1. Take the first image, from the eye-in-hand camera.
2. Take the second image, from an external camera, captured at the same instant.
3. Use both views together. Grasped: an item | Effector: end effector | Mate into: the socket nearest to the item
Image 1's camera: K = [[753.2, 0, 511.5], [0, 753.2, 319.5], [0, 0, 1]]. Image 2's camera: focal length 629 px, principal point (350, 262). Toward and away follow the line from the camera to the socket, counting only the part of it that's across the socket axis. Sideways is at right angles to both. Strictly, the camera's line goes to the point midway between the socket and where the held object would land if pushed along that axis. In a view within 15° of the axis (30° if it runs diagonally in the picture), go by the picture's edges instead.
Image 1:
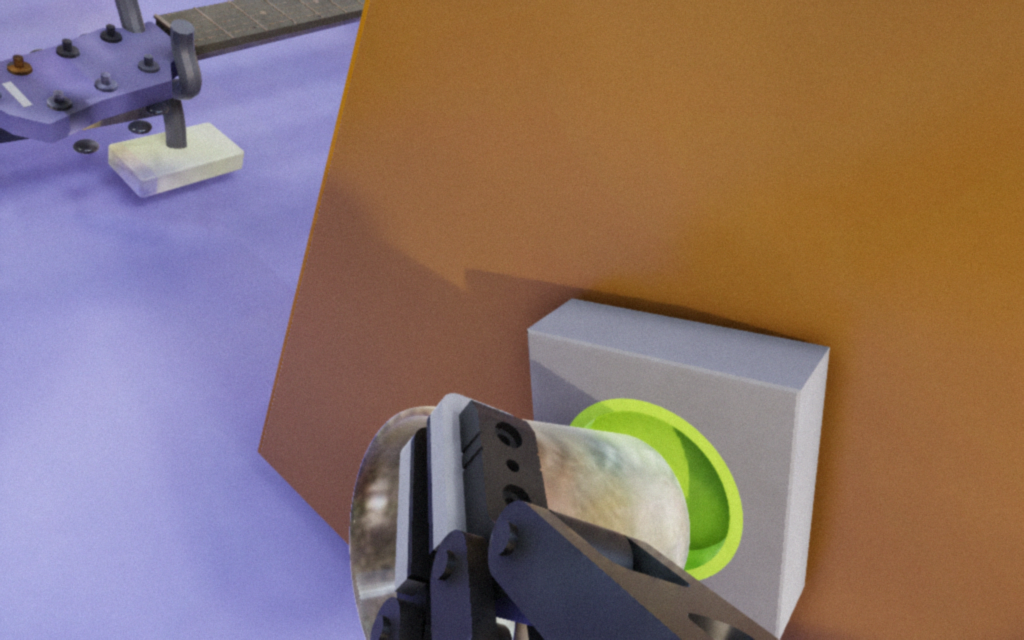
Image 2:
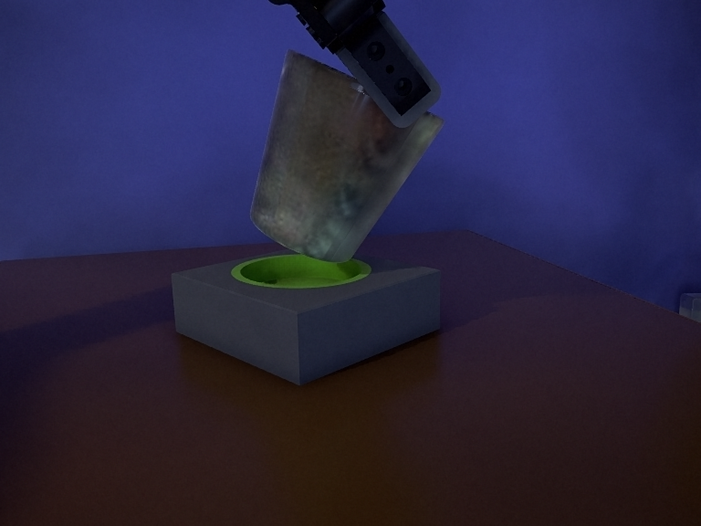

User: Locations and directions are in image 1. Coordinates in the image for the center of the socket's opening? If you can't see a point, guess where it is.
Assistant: (645, 493)
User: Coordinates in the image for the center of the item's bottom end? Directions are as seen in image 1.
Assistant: (626, 519)
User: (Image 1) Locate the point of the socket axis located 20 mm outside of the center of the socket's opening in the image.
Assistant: (616, 528)
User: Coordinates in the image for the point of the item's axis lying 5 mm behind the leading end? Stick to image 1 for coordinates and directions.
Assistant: (615, 521)
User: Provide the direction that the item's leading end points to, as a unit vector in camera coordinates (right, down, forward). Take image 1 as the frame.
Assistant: [0.75, 0.01, 0.66]
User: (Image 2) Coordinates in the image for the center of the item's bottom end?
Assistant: (299, 238)
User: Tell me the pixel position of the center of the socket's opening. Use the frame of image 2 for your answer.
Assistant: (301, 269)
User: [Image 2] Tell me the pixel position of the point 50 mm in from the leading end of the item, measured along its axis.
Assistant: (342, 138)
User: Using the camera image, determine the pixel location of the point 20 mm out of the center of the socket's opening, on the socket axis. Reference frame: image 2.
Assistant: (299, 227)
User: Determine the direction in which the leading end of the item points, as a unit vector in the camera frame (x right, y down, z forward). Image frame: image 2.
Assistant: [-0.40, 0.88, 0.27]
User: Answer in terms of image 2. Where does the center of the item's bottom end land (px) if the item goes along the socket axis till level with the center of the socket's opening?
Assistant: (300, 269)
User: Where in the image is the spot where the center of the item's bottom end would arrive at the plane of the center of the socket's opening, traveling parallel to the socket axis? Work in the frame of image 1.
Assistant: (648, 492)
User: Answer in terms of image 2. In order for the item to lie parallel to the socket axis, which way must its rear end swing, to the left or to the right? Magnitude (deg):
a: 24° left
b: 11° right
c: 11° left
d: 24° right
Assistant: a
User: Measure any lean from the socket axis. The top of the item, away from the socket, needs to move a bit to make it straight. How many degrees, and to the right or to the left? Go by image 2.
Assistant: 24° to the left
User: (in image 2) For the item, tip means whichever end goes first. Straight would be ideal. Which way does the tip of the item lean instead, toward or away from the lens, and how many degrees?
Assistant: Away from the lens, 6°
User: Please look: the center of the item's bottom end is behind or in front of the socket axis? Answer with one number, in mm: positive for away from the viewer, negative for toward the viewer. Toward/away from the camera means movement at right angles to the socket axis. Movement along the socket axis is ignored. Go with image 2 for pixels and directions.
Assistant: -1.2
